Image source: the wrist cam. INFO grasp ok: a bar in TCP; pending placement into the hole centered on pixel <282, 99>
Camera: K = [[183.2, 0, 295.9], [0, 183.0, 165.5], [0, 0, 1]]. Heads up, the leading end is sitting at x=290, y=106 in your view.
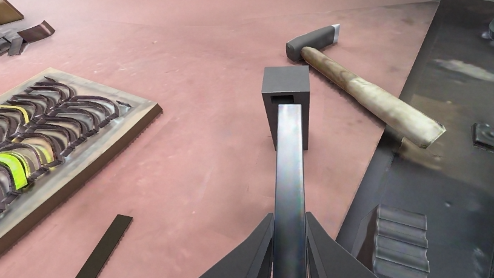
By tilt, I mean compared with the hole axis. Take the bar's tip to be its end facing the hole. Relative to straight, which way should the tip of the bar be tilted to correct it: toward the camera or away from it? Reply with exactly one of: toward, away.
away

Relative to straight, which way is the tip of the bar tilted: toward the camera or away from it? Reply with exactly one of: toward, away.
toward

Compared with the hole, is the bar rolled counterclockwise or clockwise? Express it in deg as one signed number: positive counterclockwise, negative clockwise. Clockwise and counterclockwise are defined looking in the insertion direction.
-2

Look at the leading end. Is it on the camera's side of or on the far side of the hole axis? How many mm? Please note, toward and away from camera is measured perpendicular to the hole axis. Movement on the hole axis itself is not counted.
camera's side, 4.5 mm

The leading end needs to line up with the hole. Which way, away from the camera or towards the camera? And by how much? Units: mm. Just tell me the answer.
away, 4.5 mm
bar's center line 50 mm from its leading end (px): x=290, y=159
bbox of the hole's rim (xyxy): [270, 95, 294, 103]
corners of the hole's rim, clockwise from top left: x=270, y=95, x=293, y=95, x=294, y=103, x=271, y=103
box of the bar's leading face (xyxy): [278, 103, 301, 110]
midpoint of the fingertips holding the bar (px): x=289, y=219
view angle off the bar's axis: 48°
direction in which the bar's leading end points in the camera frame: [-0.01, -0.91, 0.41]
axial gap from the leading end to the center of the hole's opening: 13.8 mm
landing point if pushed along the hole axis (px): x=290, y=95
